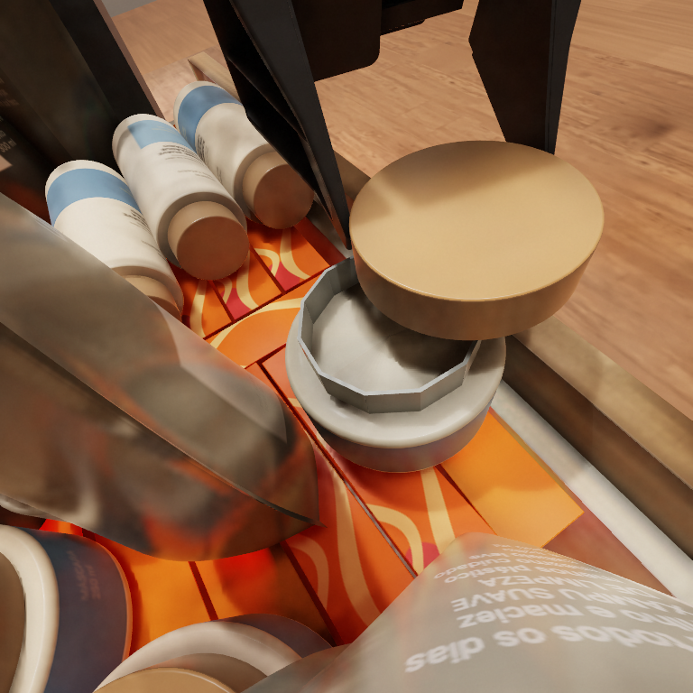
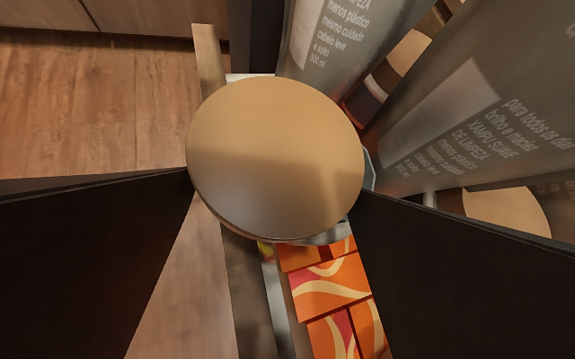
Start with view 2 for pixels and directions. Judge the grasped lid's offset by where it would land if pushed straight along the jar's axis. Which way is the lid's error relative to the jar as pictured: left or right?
Left
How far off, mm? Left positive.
31.5 mm
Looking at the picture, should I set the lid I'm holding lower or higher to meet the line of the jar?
higher
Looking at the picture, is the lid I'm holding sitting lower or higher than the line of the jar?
lower
